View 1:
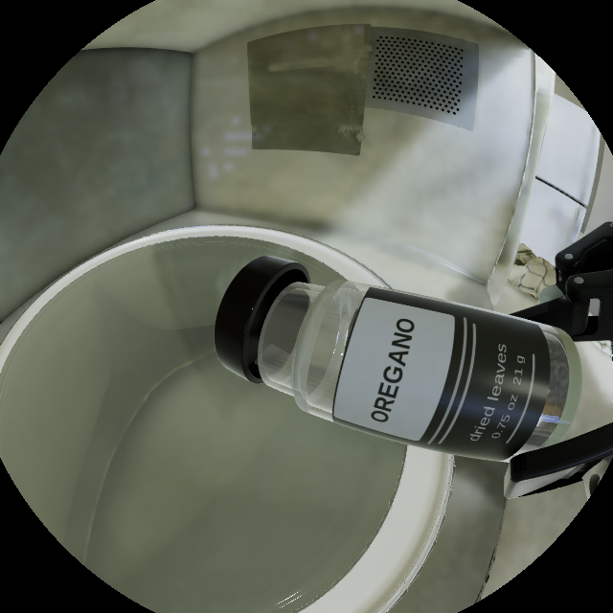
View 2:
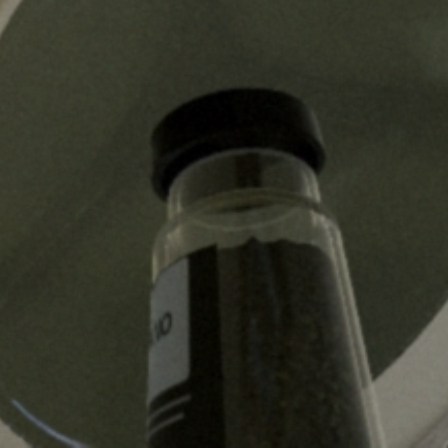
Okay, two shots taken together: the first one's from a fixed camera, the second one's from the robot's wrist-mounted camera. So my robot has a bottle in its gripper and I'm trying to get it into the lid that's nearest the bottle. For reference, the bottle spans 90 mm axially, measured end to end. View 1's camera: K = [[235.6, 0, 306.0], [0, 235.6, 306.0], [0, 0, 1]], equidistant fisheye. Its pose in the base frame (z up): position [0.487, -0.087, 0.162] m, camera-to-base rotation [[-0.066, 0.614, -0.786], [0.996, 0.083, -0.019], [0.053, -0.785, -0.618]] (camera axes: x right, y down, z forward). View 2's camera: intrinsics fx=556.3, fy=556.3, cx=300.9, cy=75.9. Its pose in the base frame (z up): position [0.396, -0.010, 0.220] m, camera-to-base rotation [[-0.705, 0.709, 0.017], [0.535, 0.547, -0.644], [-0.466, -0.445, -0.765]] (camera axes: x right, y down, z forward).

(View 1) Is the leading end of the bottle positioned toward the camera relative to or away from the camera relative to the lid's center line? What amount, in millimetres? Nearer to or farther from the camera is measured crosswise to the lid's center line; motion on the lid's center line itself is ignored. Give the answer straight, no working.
away, 1 mm
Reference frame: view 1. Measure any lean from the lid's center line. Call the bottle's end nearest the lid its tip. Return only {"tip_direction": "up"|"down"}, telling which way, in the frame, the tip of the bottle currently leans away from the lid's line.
{"tip_direction": "down"}
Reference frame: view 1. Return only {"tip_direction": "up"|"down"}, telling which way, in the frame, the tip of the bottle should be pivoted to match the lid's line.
{"tip_direction": "up"}
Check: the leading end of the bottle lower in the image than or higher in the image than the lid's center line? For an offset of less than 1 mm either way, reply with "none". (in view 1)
lower
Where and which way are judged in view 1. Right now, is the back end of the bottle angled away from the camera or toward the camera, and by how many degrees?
Toward the camera, 5 degrees
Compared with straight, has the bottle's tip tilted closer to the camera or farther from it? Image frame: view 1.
Farther from the camera.
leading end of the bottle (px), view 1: (291, 336)
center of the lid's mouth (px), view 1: (283, 325)
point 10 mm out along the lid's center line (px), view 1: (308, 335)
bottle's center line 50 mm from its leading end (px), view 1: (439, 375)
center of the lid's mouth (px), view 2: (241, 175)
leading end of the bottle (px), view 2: (244, 193)
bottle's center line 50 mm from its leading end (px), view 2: (263, 413)
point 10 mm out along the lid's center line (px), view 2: (246, 211)
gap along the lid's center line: 4 mm
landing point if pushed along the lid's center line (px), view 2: (242, 179)
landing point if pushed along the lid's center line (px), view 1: (281, 332)
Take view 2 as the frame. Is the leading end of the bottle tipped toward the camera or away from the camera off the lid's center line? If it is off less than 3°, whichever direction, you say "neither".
away
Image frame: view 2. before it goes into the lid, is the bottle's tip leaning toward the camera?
no
